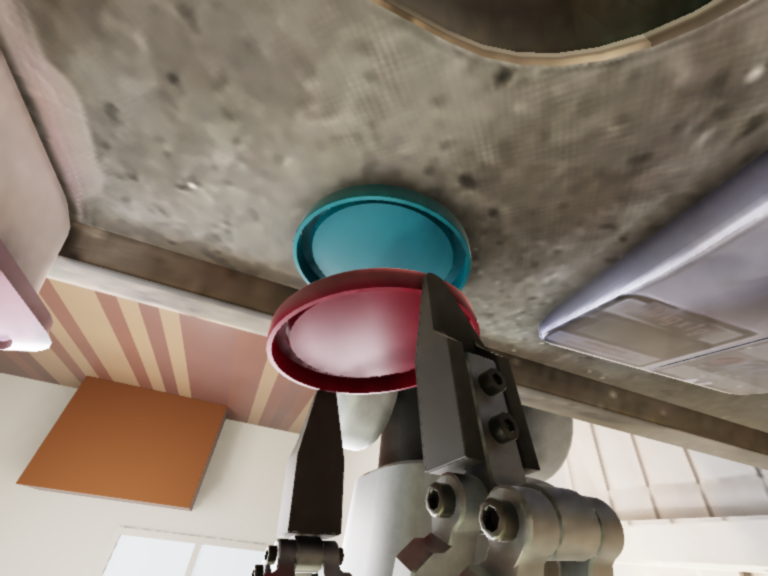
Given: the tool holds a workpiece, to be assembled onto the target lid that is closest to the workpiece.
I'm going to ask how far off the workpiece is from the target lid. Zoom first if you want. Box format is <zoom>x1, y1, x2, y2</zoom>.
<zoom>200, 180, 510, 490</zoom>
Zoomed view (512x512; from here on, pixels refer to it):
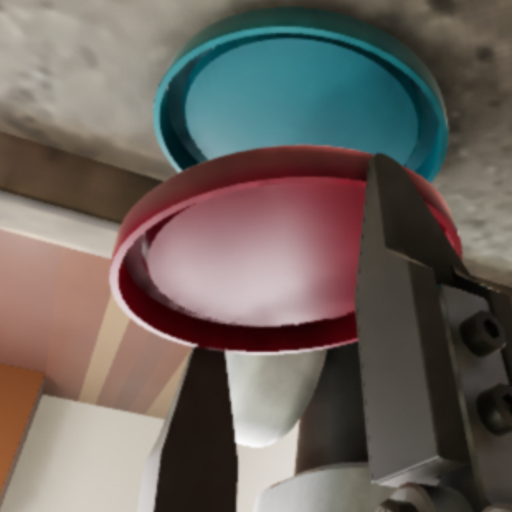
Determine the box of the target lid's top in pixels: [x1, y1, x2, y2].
[152, 27, 447, 226]
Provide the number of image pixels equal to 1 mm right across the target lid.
3.6
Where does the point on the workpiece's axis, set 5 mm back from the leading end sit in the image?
(288, 271)
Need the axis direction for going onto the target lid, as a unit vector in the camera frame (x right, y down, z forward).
[0.10, -0.79, 0.61]
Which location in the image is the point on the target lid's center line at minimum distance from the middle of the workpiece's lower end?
(283, 249)
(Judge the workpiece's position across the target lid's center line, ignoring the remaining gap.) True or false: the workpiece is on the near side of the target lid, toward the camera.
False
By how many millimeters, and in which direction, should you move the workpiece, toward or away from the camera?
1 mm toward the camera
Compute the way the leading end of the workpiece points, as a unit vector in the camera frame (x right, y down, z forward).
[-0.09, -0.78, 0.62]
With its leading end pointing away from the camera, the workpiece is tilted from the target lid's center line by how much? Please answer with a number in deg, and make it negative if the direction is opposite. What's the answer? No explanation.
2
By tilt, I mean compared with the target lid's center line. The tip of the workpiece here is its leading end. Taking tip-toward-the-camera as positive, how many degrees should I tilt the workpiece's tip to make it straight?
2 degrees
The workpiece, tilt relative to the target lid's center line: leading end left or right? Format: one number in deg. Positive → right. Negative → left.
-11
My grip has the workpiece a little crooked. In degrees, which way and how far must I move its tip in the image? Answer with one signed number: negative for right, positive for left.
-11°
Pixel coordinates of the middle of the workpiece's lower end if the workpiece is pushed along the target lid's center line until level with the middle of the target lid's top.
(301, 149)
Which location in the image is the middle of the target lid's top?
(298, 146)
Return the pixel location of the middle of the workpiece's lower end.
(287, 253)
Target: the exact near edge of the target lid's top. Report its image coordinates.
(314, 26)
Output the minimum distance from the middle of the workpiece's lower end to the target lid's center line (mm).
2
